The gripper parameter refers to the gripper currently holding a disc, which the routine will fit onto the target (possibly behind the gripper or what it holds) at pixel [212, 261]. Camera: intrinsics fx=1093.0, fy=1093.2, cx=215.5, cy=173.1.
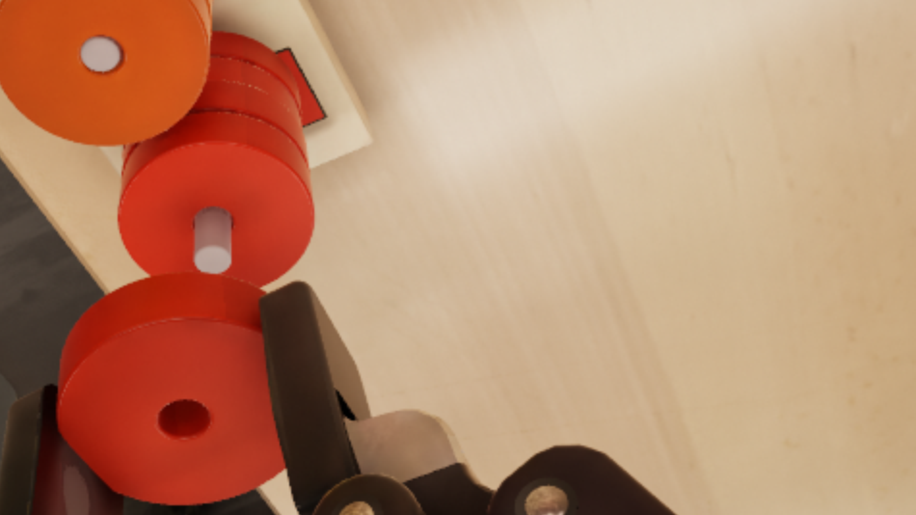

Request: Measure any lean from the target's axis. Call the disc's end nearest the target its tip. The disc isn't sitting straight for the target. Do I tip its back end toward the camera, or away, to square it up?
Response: Away

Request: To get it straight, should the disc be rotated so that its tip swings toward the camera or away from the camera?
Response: Toward the camera

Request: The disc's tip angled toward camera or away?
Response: away

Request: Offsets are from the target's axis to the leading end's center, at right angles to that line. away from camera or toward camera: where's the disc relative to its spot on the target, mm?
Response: toward camera, 8.7 mm

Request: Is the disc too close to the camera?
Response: Yes.

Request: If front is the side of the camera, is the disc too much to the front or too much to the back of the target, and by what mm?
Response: Too much to the front, 8.7 mm.

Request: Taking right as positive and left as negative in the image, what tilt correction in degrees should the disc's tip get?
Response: 4°

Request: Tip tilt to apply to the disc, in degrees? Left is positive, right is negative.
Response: -4°

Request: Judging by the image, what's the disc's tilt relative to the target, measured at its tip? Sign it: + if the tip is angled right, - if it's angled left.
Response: -4°

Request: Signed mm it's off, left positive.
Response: 4.1 mm

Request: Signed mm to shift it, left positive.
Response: -4.1 mm

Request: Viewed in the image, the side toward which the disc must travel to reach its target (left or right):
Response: Right
